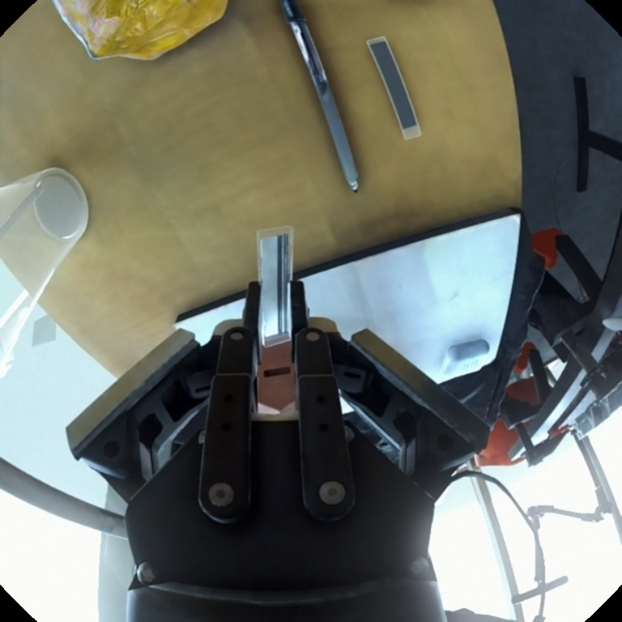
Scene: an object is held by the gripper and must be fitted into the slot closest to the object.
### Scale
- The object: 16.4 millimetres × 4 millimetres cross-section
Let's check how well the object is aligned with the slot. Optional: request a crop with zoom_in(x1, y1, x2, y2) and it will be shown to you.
zoom_in(220, 270, 390, 440)
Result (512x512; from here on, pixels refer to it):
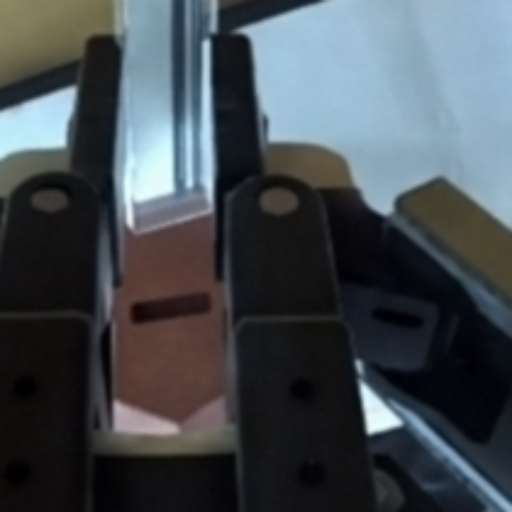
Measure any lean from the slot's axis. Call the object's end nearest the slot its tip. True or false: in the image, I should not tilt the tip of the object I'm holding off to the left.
True
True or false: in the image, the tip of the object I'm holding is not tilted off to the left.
False
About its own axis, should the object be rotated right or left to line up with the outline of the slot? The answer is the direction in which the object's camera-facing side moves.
Left
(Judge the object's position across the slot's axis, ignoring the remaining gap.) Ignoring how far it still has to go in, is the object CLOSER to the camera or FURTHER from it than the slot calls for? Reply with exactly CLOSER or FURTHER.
CLOSER
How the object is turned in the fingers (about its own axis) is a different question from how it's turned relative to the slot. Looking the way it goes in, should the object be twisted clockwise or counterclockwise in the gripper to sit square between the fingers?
It should be twisted clockwise in the gripper.
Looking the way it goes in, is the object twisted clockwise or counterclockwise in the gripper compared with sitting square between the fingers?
It's twisted counterclockwise in the gripper.
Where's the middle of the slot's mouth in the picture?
(170, 308)
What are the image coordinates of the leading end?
(170, 217)
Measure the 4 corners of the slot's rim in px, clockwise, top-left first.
(130, 303), (210, 290), (212, 312), (130, 325)
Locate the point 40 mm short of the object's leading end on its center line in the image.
(166, 35)
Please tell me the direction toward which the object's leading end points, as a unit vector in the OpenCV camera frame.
[-0.06, 0.80, 0.60]
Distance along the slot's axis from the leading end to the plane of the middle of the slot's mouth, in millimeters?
33.3 mm
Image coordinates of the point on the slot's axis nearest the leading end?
(132, 207)
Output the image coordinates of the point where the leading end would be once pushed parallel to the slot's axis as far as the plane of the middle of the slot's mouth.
(205, 318)
